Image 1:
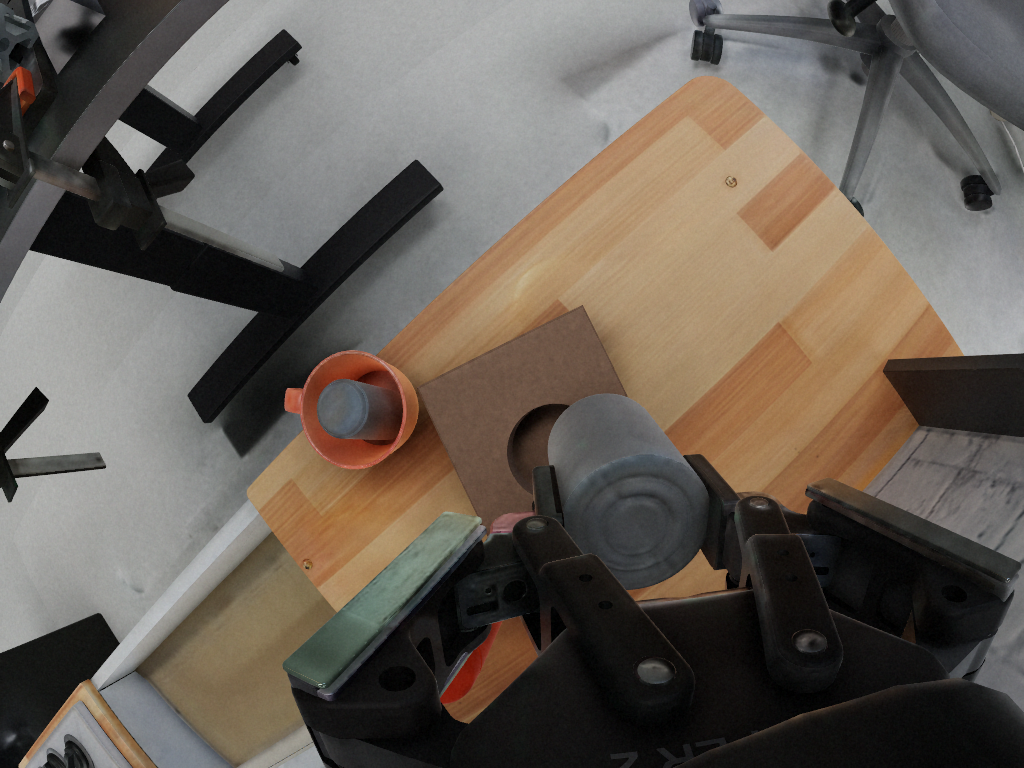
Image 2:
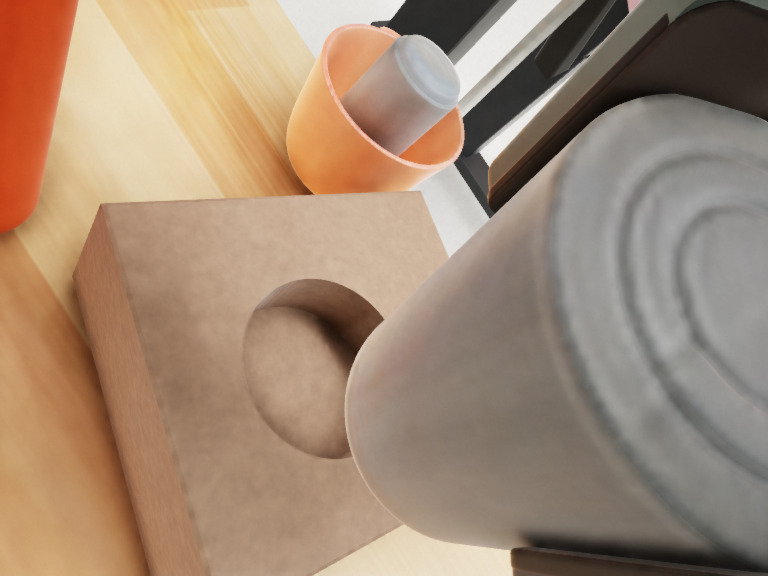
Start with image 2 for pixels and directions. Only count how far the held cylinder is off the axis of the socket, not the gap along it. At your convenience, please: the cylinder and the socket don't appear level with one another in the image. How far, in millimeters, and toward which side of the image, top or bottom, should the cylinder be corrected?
Toward the top, 20.5 mm
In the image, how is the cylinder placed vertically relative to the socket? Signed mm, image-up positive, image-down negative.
-20.5 mm
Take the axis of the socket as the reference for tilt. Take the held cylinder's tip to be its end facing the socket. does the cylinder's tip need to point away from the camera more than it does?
no
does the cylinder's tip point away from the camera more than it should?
yes
